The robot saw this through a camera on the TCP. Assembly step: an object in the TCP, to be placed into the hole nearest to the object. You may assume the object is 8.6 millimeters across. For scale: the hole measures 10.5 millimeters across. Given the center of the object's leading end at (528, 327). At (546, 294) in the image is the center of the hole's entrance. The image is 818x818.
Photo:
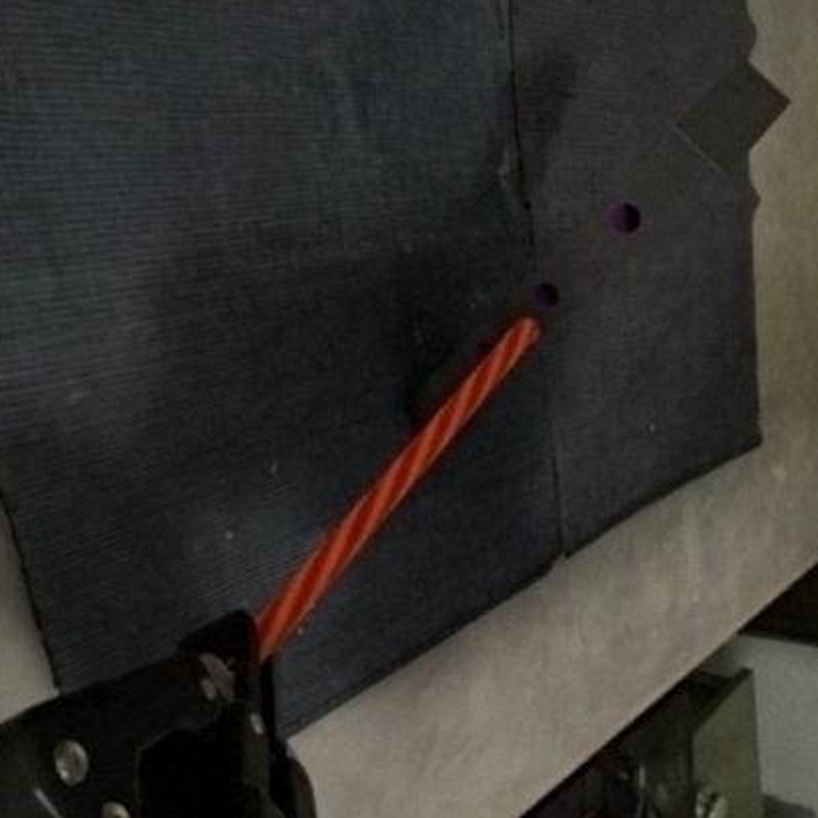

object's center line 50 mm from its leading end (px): (460, 406)
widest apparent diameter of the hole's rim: 27 px
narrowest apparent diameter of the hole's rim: 22 px
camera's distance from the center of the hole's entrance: 30.1 cm
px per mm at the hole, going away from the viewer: 2.1
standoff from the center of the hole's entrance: 23.6 mm
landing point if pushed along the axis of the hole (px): (558, 294)

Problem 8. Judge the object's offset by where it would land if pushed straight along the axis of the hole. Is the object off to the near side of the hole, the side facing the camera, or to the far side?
near

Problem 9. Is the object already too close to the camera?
Yes

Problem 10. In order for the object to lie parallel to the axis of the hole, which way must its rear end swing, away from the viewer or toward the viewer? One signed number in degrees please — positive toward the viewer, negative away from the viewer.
-3

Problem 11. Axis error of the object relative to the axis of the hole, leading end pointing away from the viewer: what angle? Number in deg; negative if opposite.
3

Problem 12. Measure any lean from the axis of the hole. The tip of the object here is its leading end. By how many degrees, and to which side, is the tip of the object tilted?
2° to the left

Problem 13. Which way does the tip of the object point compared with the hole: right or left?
Left
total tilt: 3 degrees
